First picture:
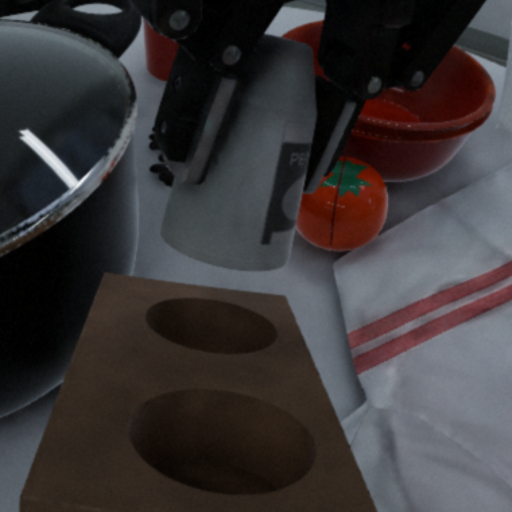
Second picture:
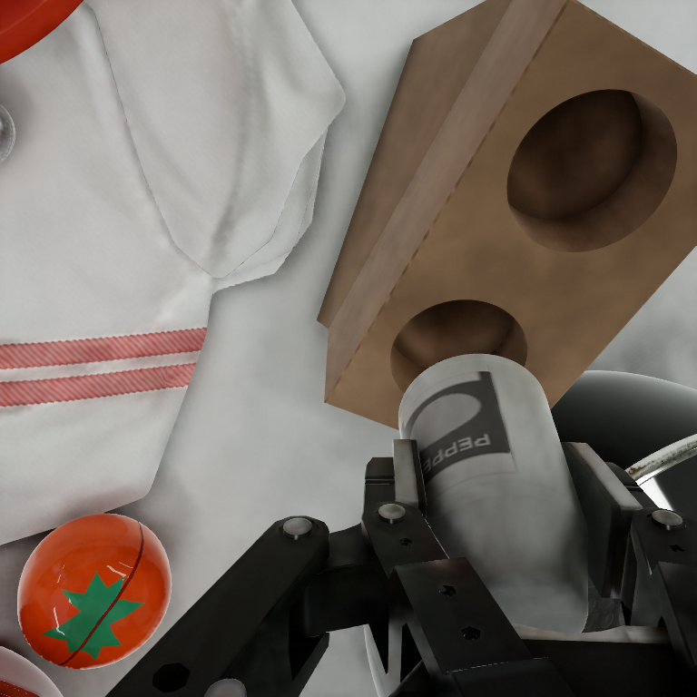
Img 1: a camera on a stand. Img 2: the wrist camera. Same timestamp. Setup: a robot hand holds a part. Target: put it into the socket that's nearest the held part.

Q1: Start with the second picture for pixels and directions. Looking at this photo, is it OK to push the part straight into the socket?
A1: No. Swing the part's rear end 5° to the far side, pivoting on its leading end. Then slide it straight in.
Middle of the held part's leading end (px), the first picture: [224, 244]
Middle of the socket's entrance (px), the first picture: [211, 323]
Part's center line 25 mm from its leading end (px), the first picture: [241, 174]
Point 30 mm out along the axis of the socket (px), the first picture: [225, 242]
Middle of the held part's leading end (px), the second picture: [471, 415]
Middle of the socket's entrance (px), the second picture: [458, 358]
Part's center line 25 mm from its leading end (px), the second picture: [484, 472]
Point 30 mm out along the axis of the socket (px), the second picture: [472, 416]
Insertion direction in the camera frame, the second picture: [0.01, -0.57, 0.82]
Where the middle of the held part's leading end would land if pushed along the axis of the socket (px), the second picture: [458, 359]
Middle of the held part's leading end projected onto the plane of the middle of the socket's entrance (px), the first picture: [211, 323]
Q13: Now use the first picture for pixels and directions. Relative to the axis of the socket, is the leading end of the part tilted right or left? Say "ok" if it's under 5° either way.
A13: ok
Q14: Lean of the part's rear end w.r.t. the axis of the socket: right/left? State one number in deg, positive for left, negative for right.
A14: -4
